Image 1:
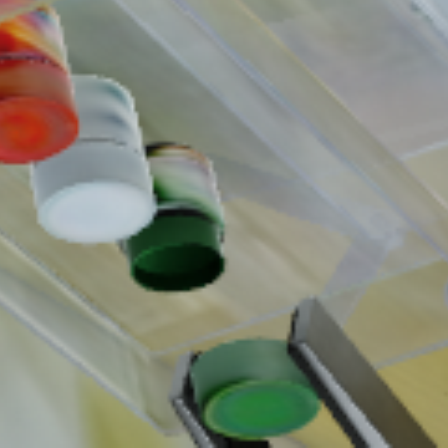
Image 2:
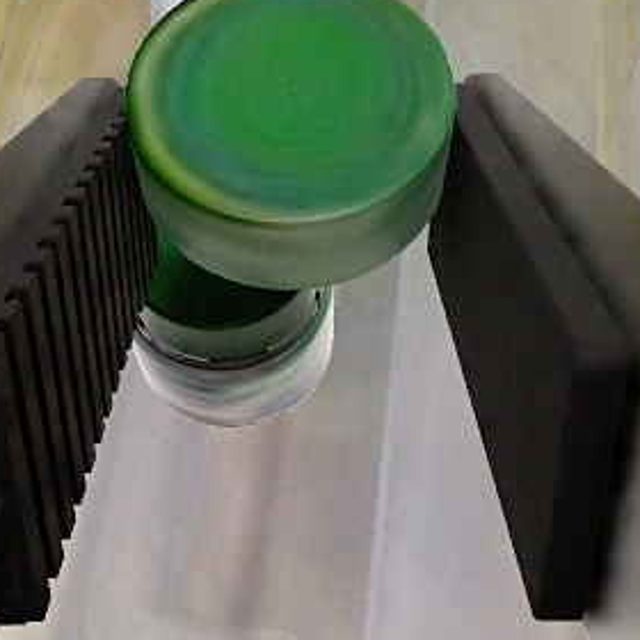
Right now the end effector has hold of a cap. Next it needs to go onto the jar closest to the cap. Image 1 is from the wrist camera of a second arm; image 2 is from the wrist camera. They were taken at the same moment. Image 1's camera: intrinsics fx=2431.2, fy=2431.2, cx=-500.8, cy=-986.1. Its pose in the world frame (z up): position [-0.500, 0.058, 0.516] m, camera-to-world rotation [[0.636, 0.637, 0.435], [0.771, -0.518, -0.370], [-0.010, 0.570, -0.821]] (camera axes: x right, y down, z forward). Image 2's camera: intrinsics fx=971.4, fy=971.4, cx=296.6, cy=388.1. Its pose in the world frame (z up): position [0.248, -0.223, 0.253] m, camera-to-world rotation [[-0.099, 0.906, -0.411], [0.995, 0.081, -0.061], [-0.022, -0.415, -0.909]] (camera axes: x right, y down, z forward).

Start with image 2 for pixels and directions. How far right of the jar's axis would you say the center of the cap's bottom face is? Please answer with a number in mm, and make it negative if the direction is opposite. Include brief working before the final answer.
Leading end at (292,160), jar at (218,243)
Gap along the axis ≈ 29.4 mm
Pushed straight on, it lands at (297,294)
Its miss has a component of 72.9 px right
Scale that way ≈ 7.16 px/mm
Offset = 72.9 / 7.16 = 10.2 mm
So: 10.2

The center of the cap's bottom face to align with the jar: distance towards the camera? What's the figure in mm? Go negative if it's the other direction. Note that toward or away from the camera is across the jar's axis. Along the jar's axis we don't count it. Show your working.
Image 2: leading end at (292,160), jar at (218,243)
Image 1: leading end at (250,368), jar at (177,268)
Let g be the gap along the axis, d the offset away from image 2's camera, and s the offset to the right in image 2
s ≈ 10.2 mm
In image 2 it looks 7.6 mm out along the axis: 0.55 g + 0.83 d - 0.06 s = 7.6
In image 1 it looks 27.0 mm out along the axis: 0.89 g - 0.37 d - 0.27 s = 27.0
Solving: g = 29.4 mm, d = -9.6 mm
So: -9.6
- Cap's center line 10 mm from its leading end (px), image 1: (259,404)
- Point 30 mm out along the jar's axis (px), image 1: (200,373)
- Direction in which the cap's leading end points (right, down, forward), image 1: [0.02, -0.56, 0.83]
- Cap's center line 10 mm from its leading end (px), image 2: (290,97)
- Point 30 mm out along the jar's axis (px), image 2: (193,98)
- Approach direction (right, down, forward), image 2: [0.02, 0.42, 0.91]
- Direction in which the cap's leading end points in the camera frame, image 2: [0.02, 0.43, 0.90]
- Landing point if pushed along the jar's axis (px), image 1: (226,265)
